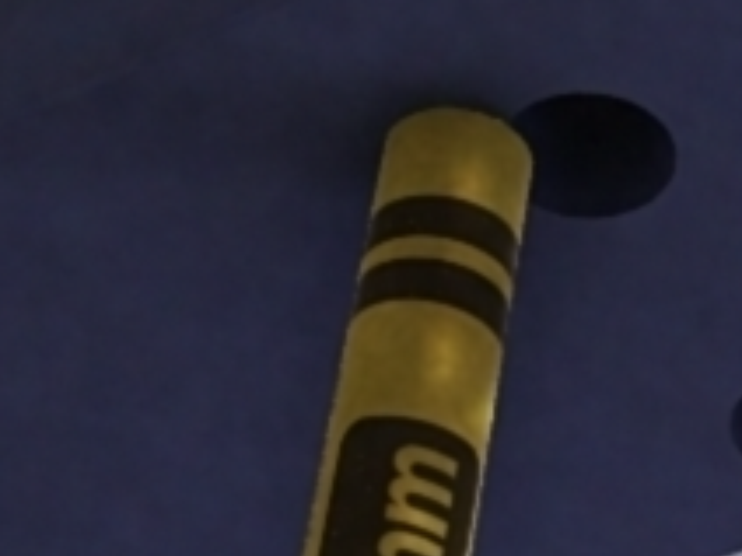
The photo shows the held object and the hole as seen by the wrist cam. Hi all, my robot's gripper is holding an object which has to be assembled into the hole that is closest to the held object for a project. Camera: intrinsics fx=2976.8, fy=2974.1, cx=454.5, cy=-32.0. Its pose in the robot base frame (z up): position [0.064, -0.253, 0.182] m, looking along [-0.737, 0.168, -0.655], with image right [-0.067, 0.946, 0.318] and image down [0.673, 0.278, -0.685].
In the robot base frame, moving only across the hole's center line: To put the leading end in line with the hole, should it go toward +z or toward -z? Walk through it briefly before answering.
Move to the right ≈ 6.9 mm, along [0.00, 0.96, 0.29]
Move away from the viewer ≈ 0.6 mm, along [0.00, 0.29, -0.96]
z: 6.9 × 0.29 + 0.6 × -0.96 = 1.4 mm
Answer: +z

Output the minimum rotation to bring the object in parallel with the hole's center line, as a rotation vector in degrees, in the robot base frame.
[0, -8, 2]

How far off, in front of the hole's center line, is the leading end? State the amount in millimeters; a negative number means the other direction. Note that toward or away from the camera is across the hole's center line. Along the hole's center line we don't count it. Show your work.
Leading end at (459, 149), hole at (586, 156)
Gap along the axis ≈ 0.7 mm
Pushed straight in, it lands at (460, 140)
Its miss has a component of 7.7 px toward the viewer
Scale that way ≈ 12.71 px/mm
Offset = 7.7 / 12.71 = 0.6 mm
Answer: +0.6

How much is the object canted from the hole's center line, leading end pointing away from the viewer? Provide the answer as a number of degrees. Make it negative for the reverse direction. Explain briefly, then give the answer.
Leading end at (459, 149)
20 mm back along its center line: (403, 464)
If it were straight, that would be at (433, 438)
The difference has a component of 31.5 px away from the viewer
At about 12.54 px/mm, that's 31.5 / 12.54 = 2.5 mm
Its rear end leans asin(2.5 / 20) = 7° that way, so its leading end points toward the viewer
Answer: -7

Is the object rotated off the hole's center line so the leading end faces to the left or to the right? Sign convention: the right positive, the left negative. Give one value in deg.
+4

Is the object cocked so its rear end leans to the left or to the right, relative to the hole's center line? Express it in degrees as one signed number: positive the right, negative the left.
-4

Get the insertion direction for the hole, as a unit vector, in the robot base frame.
[-1.00, 0.00, 0.00]

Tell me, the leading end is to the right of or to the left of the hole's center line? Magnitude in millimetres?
6.9 mm left

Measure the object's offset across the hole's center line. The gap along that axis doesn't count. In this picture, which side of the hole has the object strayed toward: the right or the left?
It has strayed toward the left.
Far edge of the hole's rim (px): (580, 218)
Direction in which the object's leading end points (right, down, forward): [0.14, -0.75, 0.64]
